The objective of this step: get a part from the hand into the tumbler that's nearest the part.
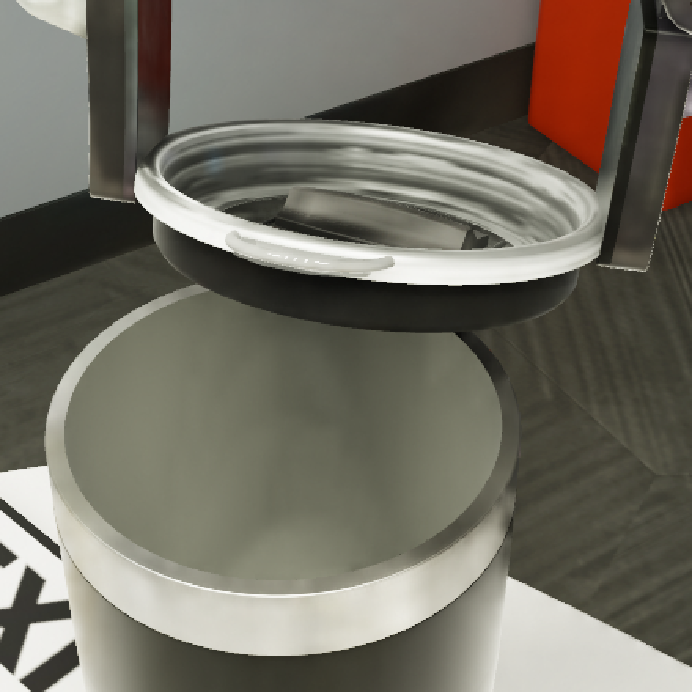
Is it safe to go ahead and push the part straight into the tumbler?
No. Tilt the part's top 6.3° to the left and 17.7° toward the viewer, pivoting on its bottom. Move the part 12.2 mm to the left and 15.6 mm toward the viewer. Then guide it straight in.
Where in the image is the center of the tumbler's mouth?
(283, 412)
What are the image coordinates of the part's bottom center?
(363, 254)
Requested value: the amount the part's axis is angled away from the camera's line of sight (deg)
71.7°
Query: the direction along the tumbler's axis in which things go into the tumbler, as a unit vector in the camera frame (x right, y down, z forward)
[0.01, 0.82, 0.57]
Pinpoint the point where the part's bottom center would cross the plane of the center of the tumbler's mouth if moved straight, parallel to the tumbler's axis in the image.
(362, 345)
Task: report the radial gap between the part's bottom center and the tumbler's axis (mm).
19.8 mm
